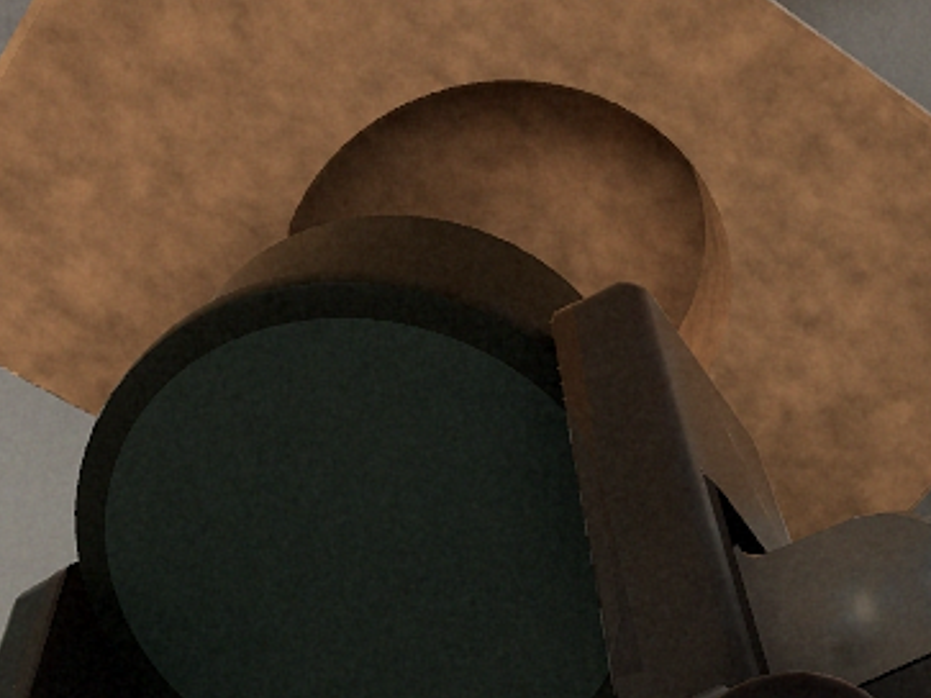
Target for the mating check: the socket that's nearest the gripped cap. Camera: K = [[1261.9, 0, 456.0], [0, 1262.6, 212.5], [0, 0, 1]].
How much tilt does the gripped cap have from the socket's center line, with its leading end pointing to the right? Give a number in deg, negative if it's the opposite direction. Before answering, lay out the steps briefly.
Leading end at [405, 439]
20 mm back along its center line: [364, 565]
If it were straight, that would be at [404, 578]
The difference has a component of 39.0 px to the left
At about 13.02 px/mm, that's 39.0 / 13.02 = 3.0 mm
Its tail end leans asin(3.0 / 20) = 9° that way, so its leading end points to the right
So: 9
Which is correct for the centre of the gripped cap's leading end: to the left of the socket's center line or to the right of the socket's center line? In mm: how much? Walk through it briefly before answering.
Leading end at [405, 439], socket at [505, 300]
Gap along the axis ≈ 10.8 mm
Pushed straight in, it lands at [405, 381]
Its miss has a component of 105.7 px to the left
Scale that way ≈ 10.16 px/mm
Offset = 105.7 / 10.16 = 10.4 mm
So: 10.4 mm left
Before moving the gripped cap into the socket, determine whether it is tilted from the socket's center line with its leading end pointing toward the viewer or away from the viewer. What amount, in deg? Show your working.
Leading end at [405, 439]
20 mm back along its center line: [364, 565]
If it were straight, that would be at [404, 578]
The difference has a component of 13.7 px toward the viewer
At about 10.76 px/mm, that's 13.7 / 10.76 = 1.3 mm
Its tail end leans asin(1.3 / 20) = 4° that way, so its leading end points away from the viewer
So: 4° away
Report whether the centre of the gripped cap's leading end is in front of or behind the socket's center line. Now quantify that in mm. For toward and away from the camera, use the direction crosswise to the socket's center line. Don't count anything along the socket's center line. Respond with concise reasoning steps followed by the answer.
Leading end at [405, 439], socket at [505, 300]
Gap along the axis ≈ 10.8 mm
Pushed straight in, it lands at [405, 381]
Its miss has a component of 73.3 px away from the viewer
Scale that way ≈ 9.06 px/mm
Offset = 73.3 / 9.06 = 8.1 mm
So: 8.1 mm behind
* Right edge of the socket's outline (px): [732, 284]
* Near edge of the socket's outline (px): [493, 80]
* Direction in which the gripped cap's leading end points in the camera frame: [0.12, -0.32, 0.94]
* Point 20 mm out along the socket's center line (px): [522, 405]
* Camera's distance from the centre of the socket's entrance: 12.3 cm
